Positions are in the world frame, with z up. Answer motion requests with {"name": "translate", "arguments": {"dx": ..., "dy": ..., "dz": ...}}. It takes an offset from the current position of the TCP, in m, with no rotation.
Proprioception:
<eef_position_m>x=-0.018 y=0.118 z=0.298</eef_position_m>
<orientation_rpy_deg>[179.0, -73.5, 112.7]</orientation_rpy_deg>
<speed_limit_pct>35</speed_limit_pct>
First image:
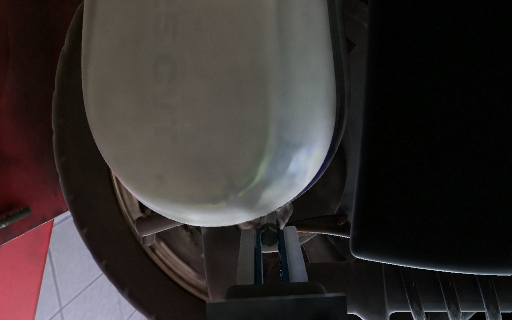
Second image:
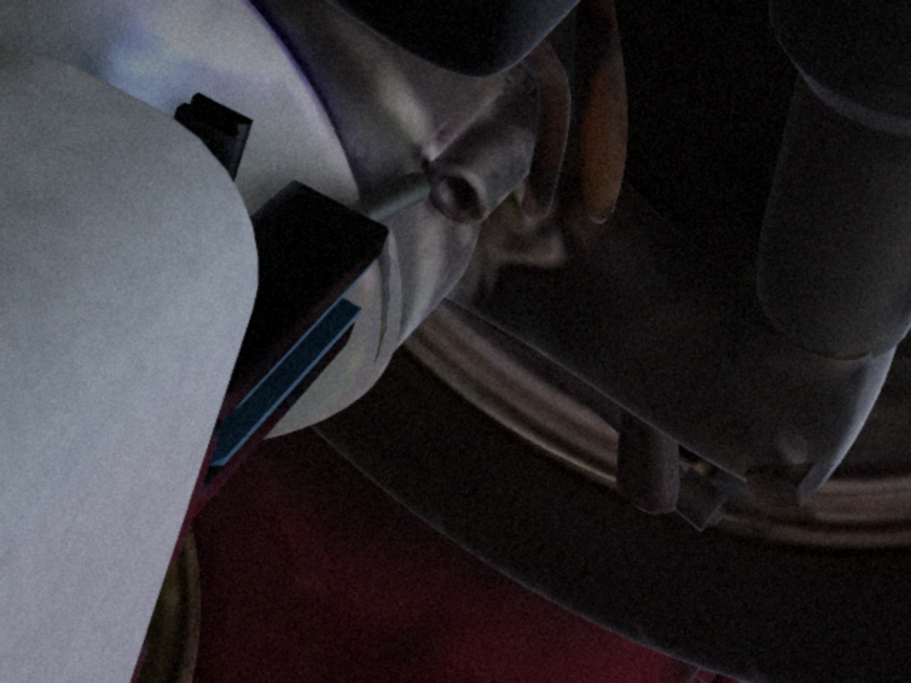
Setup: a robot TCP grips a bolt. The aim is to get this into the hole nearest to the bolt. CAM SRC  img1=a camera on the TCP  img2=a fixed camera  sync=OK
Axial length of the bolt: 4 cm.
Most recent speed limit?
35%

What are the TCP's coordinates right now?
x=-0.018 y=0.118 z=0.298
